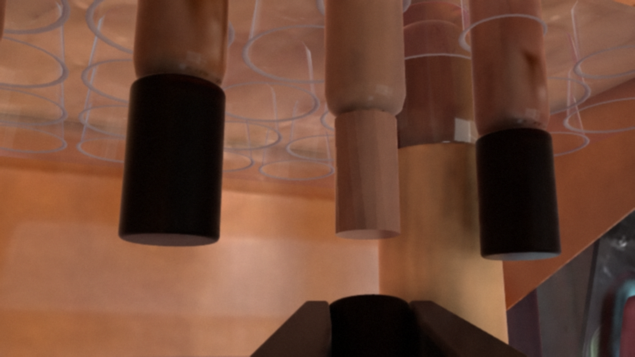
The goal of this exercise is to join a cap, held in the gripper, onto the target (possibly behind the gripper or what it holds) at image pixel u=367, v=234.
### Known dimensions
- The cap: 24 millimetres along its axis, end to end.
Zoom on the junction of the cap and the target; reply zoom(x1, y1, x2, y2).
zoom(290, 187, 460, 357)
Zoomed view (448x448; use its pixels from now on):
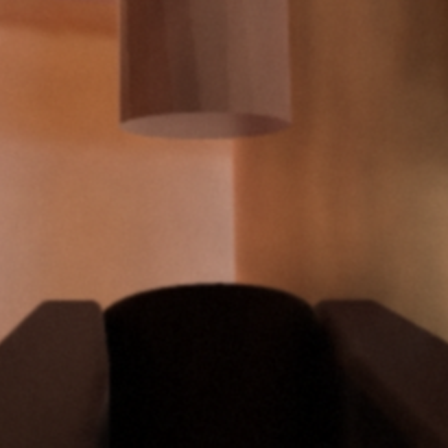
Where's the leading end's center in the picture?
(206, 312)
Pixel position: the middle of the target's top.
(204, 126)
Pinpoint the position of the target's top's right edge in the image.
(291, 125)
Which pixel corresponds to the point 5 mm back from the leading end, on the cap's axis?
(210, 385)
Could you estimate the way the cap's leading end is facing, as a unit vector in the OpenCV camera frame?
[-0.01, -0.88, 0.47]
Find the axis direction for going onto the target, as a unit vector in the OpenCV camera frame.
[0.00, -0.97, 0.25]
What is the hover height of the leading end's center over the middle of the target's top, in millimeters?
11.3 mm
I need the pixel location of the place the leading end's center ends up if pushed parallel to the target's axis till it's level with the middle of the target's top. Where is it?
(203, 147)
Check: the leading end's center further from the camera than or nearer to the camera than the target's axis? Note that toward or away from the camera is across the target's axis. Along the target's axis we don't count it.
further
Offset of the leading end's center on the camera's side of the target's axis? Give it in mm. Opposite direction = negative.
-9.5
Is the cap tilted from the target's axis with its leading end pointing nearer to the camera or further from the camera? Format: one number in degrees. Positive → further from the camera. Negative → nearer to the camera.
13.7
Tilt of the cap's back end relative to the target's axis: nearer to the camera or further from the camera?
nearer
